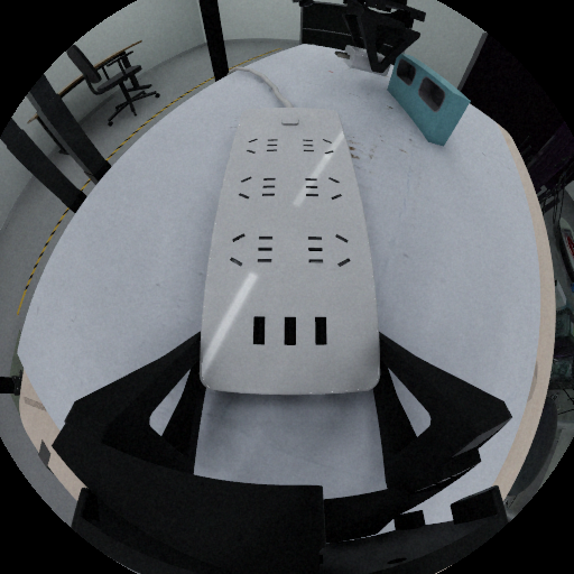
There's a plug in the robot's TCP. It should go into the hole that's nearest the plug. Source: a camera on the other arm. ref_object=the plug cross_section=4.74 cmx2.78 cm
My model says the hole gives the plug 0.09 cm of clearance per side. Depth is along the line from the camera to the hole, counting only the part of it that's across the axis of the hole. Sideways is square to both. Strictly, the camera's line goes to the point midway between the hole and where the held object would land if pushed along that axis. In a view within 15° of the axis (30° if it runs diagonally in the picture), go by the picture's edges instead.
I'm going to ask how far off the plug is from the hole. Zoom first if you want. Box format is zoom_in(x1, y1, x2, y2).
zoom_in(290, 0, 430, 140)
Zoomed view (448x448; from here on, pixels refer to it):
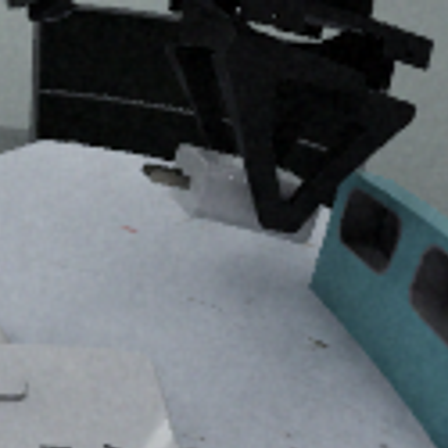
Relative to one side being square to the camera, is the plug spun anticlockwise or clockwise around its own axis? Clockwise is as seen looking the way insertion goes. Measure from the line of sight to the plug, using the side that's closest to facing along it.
clockwise
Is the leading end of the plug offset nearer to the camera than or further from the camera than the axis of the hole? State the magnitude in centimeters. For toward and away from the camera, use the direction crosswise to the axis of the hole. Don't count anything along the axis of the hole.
Unclear from this view: somewhere between 0.30 cm nearer and 1.10 cm further. I'd look again from closer, or from another side.
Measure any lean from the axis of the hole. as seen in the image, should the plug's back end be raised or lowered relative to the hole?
it should be lowered.
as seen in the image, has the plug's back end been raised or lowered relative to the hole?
it's been raised.
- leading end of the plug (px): (297, 207)
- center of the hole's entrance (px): (367, 229)
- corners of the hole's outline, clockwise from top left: (352, 185), (403, 221), (382, 278), (336, 237)
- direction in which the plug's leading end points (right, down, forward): [1.00, -0.01, 0.08]
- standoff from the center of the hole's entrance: 3.08 cm
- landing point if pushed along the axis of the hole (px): (362, 225)
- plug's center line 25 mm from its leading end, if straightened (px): (240, 195)
